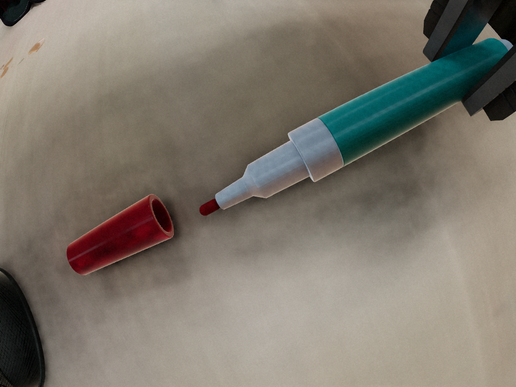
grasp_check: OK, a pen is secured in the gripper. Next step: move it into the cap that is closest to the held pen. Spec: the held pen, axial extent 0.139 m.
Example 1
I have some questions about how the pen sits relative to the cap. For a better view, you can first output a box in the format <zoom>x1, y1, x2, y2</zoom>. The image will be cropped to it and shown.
<zoom>140, 150, 310, 320</zoom>
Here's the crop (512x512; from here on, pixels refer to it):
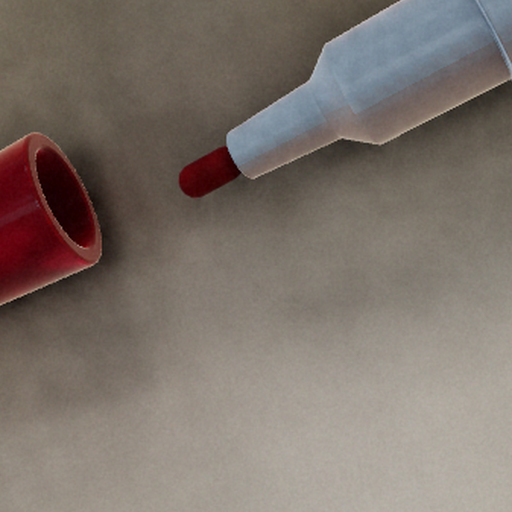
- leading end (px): [182, 187]
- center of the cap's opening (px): [66, 196]
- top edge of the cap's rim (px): [43, 148]
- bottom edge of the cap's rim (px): [89, 245]
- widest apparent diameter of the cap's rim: 108 px
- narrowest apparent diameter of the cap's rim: 35 px
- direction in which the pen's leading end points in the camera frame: [-0.87, 0.47, 0.16]
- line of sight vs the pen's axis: 67.3 degrees
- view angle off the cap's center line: 70.7 degrees
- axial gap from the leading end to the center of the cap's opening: 0.0145 m
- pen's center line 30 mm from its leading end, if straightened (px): [447, 61]
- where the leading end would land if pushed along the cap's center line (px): [63, 245]
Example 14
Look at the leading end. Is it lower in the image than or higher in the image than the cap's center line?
lower
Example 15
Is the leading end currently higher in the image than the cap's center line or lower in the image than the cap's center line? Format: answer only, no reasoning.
lower
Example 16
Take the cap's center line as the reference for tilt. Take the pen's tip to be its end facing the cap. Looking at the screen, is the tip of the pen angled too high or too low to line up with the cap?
Too low
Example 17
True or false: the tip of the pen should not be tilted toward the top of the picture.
False
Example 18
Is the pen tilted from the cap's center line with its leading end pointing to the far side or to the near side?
far side
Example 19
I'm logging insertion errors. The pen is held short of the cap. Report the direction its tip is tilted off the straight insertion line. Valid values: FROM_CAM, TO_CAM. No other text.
FROM_CAM
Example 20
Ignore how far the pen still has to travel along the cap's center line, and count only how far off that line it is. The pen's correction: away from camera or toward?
Away from the camera.
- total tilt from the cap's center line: 12.1 degrees
